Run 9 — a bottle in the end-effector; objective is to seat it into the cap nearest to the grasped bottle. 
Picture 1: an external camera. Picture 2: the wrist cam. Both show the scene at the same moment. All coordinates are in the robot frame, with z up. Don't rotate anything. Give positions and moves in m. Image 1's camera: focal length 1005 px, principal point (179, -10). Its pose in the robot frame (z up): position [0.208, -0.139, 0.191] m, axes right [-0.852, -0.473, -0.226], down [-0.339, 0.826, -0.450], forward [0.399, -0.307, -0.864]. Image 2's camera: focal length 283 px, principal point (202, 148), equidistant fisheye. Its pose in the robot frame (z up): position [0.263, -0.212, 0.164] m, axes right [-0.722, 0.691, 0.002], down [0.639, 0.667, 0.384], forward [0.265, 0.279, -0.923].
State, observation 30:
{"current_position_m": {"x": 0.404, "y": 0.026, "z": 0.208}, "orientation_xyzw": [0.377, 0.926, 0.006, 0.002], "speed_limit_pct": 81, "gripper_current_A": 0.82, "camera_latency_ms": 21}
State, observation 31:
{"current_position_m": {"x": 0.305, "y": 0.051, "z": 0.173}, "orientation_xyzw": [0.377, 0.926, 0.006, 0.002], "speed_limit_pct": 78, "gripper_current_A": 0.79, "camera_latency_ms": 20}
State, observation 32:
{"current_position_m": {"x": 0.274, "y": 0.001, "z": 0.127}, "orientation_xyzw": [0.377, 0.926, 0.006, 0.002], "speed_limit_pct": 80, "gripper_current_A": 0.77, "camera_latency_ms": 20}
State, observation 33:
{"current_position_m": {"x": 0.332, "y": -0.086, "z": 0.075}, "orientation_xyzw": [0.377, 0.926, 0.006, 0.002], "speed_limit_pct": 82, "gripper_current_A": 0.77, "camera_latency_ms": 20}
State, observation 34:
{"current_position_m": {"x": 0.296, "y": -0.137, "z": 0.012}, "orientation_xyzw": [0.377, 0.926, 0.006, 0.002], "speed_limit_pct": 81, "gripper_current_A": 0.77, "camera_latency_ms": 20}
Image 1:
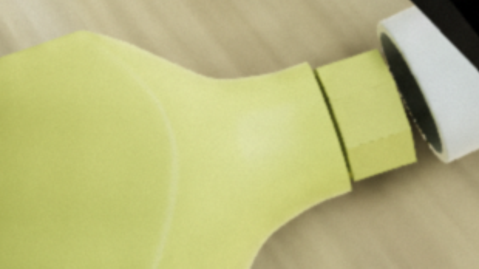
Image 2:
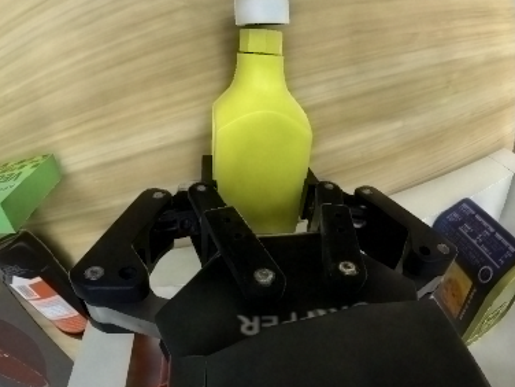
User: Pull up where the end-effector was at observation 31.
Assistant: {"x": 0.305, "y": 0.051, "z": 0.173}
